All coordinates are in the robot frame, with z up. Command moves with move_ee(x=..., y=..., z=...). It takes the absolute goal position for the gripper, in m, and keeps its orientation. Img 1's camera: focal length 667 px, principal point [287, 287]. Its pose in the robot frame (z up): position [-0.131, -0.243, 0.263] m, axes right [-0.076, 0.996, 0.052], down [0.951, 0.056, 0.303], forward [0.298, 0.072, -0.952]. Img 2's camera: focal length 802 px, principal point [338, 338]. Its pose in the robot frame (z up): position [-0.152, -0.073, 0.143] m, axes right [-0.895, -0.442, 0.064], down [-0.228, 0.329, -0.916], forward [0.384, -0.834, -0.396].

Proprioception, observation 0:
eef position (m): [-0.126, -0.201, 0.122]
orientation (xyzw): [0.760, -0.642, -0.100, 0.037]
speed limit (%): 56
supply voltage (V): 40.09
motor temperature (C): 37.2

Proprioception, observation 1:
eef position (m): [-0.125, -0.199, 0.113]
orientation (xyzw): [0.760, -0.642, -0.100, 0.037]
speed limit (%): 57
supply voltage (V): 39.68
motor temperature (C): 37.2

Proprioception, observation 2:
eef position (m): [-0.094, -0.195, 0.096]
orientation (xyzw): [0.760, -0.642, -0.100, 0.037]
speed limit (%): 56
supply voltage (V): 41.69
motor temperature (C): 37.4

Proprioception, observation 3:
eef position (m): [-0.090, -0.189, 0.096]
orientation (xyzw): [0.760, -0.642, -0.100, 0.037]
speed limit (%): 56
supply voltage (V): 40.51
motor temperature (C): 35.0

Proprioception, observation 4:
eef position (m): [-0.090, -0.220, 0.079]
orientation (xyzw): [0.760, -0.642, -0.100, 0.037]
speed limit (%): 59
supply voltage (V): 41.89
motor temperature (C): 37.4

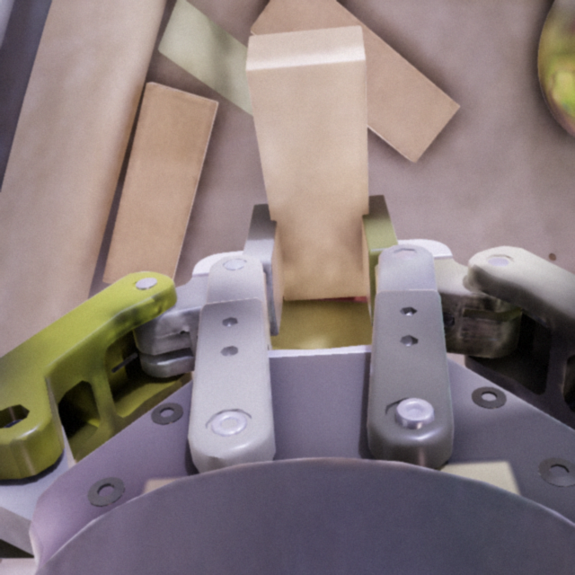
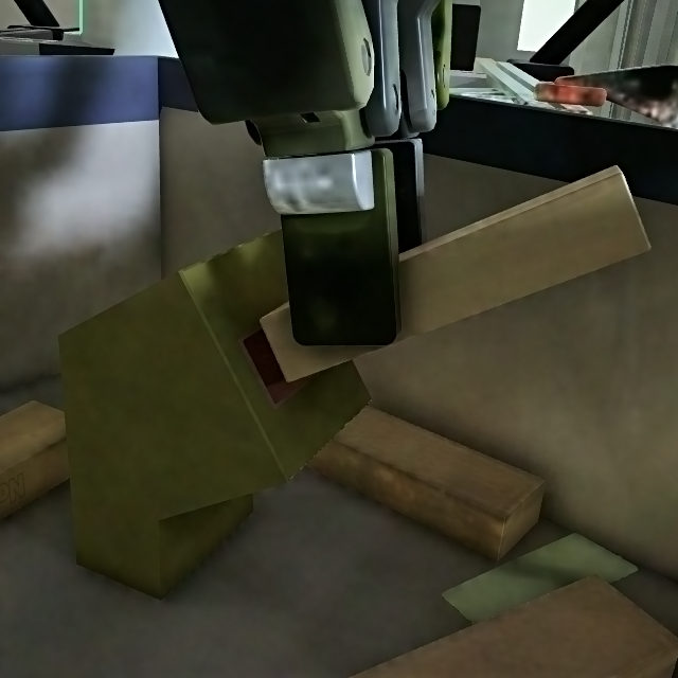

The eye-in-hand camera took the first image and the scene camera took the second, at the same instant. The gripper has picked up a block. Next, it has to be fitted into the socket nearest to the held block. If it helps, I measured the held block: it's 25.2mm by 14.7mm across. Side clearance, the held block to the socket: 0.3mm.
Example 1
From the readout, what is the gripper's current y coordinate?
-0.220 m
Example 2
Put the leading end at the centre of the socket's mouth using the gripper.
move_ee(x=-0.089, y=-0.220, z=0.075)
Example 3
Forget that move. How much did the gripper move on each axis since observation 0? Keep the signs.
[0.036, -0.019, -0.043]
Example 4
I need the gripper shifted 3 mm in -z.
move_ee(x=-0.090, y=-0.220, z=0.076)
